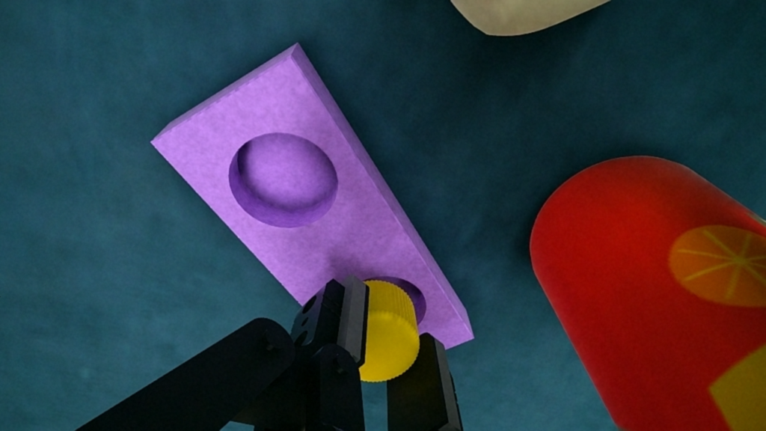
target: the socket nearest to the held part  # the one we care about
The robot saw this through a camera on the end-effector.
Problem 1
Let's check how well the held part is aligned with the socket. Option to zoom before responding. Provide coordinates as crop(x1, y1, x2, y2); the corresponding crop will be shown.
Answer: crop(300, 210, 500, 410)
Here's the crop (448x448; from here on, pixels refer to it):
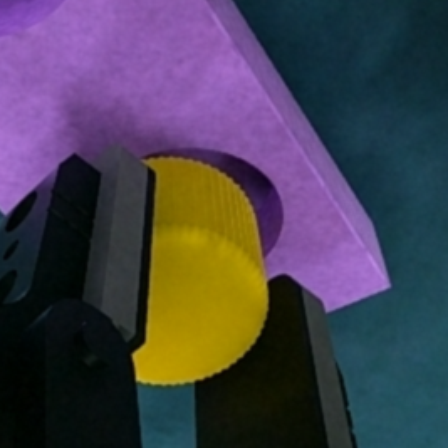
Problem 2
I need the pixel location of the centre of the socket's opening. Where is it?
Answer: (185, 223)
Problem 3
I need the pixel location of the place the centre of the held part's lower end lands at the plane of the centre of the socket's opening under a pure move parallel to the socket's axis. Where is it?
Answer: (165, 219)
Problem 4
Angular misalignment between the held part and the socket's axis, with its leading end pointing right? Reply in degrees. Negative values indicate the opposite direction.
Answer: 0
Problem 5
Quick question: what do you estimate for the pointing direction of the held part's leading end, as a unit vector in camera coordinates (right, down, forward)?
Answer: [-0.04, -0.40, 0.91]
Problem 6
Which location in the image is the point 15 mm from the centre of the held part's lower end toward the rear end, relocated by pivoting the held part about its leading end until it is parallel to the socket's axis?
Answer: (169, 307)
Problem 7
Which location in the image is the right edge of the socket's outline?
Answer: (283, 216)
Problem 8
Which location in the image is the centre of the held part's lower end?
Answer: (165, 233)
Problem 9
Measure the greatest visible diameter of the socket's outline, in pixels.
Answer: 196 px
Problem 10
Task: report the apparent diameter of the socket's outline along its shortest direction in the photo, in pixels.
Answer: 142 px
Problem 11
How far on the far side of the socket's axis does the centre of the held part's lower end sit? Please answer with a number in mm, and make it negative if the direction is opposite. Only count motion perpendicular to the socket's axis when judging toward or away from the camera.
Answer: -1.1
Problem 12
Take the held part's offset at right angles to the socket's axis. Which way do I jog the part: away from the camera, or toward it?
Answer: away
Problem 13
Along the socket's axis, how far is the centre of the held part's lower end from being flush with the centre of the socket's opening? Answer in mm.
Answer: 3.1 mm
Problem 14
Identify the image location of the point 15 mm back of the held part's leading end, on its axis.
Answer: (168, 295)
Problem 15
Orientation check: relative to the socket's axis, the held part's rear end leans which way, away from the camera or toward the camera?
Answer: toward
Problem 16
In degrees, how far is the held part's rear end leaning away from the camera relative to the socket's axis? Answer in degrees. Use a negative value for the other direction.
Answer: -9
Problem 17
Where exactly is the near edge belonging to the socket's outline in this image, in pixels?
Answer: (181, 148)
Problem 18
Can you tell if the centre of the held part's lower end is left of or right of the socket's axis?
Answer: left
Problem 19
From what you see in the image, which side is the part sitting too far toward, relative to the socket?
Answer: The left
